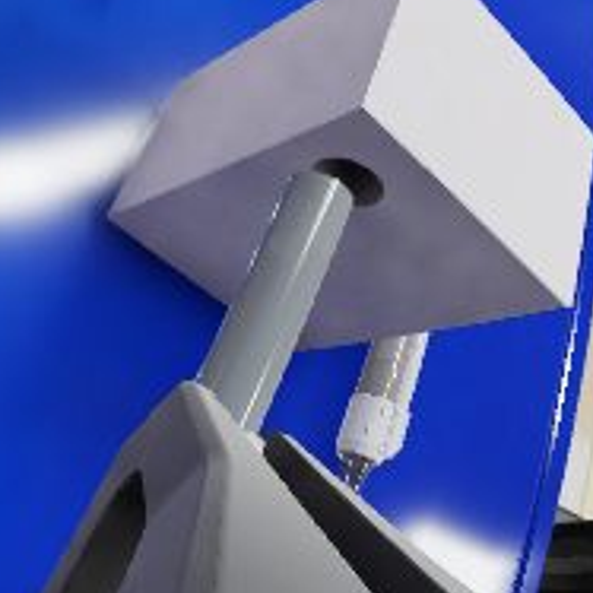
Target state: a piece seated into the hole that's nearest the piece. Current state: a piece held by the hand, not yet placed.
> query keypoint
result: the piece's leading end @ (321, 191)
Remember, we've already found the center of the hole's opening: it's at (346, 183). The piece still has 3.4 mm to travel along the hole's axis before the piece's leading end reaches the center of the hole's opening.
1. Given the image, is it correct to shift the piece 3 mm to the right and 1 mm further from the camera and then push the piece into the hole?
No. Tilt the piece's back end 3° nearer to the camera, pivoting on its leading end. Then make that move, and push it straight in.

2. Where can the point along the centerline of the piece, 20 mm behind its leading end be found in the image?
(270, 308)

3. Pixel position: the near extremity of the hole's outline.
(354, 161)

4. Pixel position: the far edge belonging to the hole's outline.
(338, 203)

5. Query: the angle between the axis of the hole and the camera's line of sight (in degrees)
56

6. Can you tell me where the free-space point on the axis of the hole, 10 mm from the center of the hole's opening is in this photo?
(326, 237)

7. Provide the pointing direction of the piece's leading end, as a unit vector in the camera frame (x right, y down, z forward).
[0.40, -0.77, 0.50]

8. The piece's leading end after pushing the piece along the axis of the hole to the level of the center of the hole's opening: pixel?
(328, 173)

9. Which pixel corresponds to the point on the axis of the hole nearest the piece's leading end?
(339, 201)

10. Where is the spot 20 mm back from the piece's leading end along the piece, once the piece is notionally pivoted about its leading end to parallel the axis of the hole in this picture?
(276, 306)
